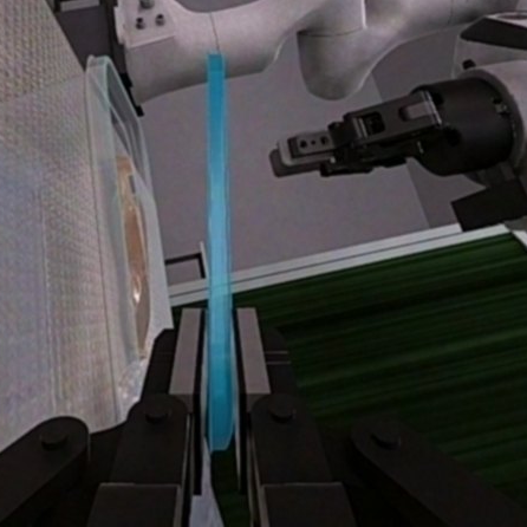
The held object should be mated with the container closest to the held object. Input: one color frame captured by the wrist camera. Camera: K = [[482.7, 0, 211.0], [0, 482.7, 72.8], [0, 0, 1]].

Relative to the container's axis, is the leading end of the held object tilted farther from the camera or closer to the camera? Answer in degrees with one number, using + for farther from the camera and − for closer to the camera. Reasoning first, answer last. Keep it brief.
If it were straight, the held object would be seen about 90° from end-on
It's seen about 90° from end-on
Its back end leans 90 - 90 = 0°
Answer: 0
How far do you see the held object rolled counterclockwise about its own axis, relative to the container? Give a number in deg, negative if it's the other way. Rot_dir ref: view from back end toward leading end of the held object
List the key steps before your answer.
Across its leading end, its midline runs from [208, 105] to [209, 450]
Matched to the container, that would run from [208, 85] to [209, 443]
So it's rolled about 17° clockwise
Answer: -17
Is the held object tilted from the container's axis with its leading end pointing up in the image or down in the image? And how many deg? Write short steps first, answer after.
Leading end at [208, 239]
10 mm back along its center line: [231, 238]
If it were straight, that would be at [231, 234]
The difference has a component of 4.6 px down in the image
At about 2.44 px/mm, that's 4.6 / 2.44 = 1.9 mm
Its back end leans asin(1.9 / 10) = 11° that way, so its leading end points up in the image
Answer: up, 11°
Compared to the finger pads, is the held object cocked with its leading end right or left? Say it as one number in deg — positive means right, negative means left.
-89
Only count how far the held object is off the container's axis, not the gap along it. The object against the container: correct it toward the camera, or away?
toward the camera
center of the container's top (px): [148, 251]
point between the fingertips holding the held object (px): [218, 356]
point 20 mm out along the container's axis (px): [197, 241]
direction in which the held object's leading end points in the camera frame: [-1.00, 0.01, 0.00]
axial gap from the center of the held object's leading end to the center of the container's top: 24.8 mm
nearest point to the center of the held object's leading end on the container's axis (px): [208, 238]
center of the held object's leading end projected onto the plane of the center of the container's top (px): [151, 251]
